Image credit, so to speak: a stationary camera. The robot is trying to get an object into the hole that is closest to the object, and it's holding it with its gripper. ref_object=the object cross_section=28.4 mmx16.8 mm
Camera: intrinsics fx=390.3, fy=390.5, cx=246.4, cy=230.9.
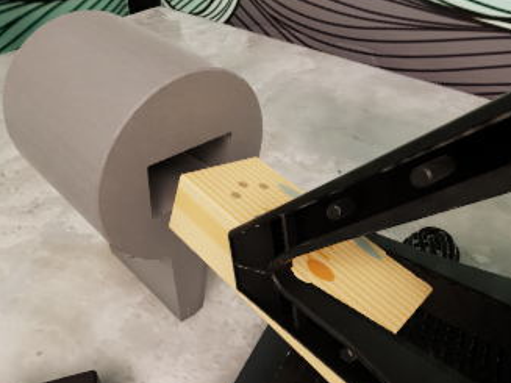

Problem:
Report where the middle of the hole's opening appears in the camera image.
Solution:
(192, 174)
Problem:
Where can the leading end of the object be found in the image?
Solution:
(213, 189)
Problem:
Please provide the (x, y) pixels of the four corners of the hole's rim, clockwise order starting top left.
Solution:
(146, 166), (232, 131), (228, 181), (152, 220)
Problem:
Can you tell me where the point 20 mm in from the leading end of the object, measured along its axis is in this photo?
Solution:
(265, 232)
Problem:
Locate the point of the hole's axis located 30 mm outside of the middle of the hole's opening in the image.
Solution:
(269, 230)
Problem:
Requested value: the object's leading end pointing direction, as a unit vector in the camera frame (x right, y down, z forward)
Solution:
[-0.69, -0.59, 0.41]
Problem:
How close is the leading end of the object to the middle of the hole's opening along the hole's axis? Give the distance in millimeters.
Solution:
9.0 mm
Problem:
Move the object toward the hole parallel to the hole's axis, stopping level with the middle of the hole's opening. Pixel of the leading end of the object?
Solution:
(192, 174)
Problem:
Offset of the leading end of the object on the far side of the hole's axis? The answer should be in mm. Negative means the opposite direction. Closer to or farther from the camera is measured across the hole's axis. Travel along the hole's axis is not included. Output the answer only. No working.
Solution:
0.0
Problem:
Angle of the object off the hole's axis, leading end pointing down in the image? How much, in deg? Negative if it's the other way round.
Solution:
-4
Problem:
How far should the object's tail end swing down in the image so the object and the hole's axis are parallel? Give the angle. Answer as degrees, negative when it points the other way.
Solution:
-4
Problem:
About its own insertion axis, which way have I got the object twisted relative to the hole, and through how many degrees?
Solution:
Clockwise, through 12 degrees.
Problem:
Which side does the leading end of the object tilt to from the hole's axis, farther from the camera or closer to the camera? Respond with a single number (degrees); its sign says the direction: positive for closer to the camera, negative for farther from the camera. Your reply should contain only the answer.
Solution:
3
